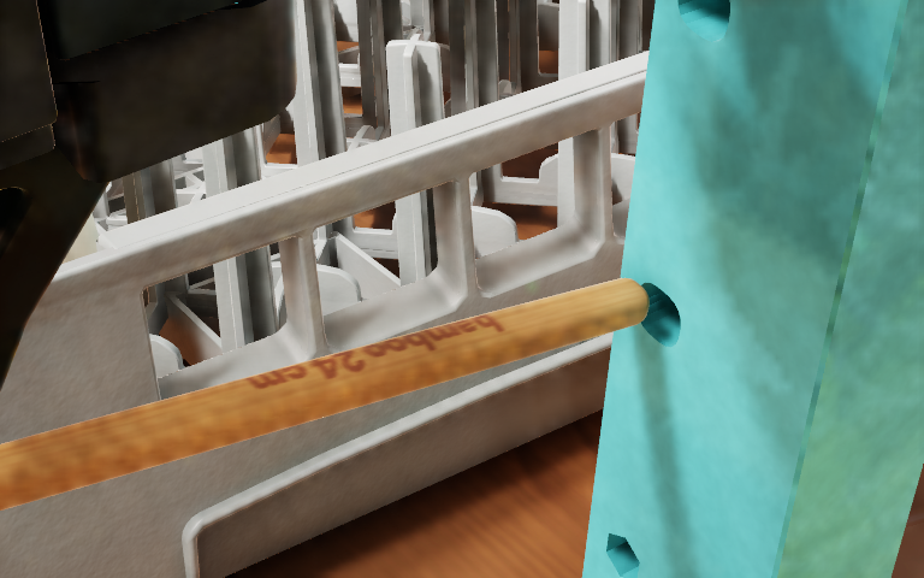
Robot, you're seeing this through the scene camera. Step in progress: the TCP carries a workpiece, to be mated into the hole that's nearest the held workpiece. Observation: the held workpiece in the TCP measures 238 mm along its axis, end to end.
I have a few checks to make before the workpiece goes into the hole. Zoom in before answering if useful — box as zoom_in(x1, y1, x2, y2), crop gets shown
zoom_in(470, 150, 720, 400)
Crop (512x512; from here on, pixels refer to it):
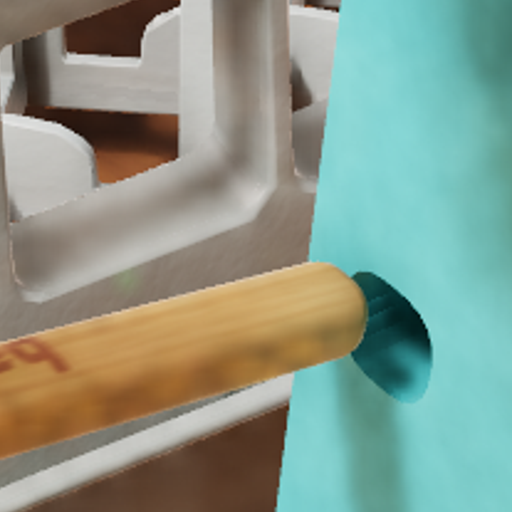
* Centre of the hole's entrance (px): (385, 337)
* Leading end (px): (341, 305)
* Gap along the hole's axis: 1 mm
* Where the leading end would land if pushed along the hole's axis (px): (352, 300)
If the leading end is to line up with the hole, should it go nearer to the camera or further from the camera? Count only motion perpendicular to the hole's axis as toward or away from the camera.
Nearer
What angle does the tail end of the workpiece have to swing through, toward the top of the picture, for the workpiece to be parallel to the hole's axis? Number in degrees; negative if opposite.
-6.0
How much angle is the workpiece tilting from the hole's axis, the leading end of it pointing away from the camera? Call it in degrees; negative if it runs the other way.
7.2
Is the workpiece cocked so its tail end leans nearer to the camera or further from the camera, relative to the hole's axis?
Nearer
